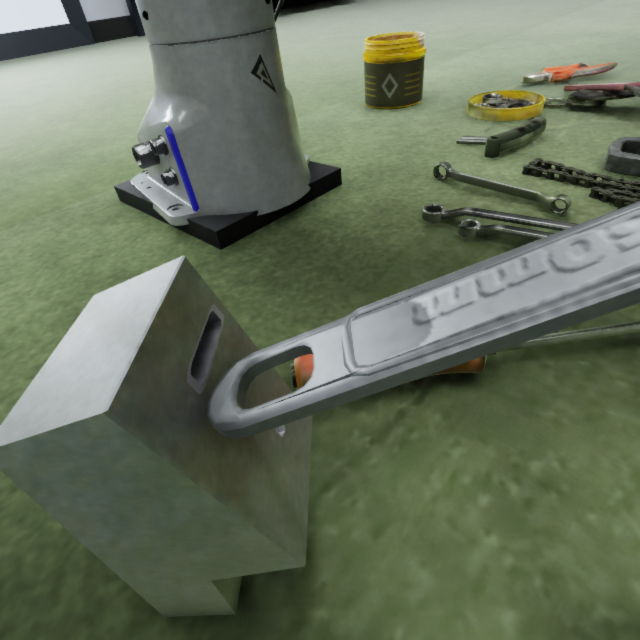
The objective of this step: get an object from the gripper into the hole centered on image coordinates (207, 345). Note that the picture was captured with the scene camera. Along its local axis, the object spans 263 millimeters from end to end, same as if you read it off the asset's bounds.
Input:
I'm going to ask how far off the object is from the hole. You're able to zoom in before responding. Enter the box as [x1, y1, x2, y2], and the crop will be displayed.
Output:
[180, 250, 570, 640]
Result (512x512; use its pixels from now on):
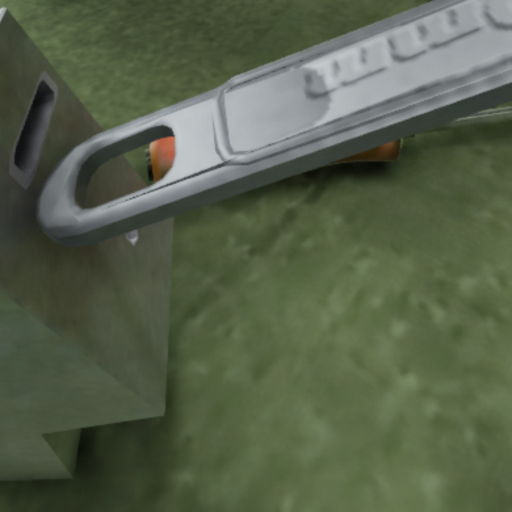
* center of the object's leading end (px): [42, 204]
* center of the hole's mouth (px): [36, 124]
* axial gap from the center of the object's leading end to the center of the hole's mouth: 0.7 mm
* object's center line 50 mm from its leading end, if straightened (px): [286, 130]
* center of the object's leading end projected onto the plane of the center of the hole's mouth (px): [39, 205]
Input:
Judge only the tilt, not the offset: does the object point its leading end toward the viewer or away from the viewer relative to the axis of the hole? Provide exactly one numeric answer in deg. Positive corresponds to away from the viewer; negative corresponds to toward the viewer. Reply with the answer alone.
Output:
1
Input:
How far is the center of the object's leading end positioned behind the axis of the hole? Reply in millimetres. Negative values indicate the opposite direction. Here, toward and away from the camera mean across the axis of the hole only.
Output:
-7.4
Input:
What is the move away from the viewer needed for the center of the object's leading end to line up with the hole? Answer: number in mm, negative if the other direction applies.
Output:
7.4
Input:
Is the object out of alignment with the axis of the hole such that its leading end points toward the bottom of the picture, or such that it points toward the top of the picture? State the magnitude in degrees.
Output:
down, 3°
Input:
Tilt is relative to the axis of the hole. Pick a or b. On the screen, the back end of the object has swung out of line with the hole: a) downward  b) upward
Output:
b
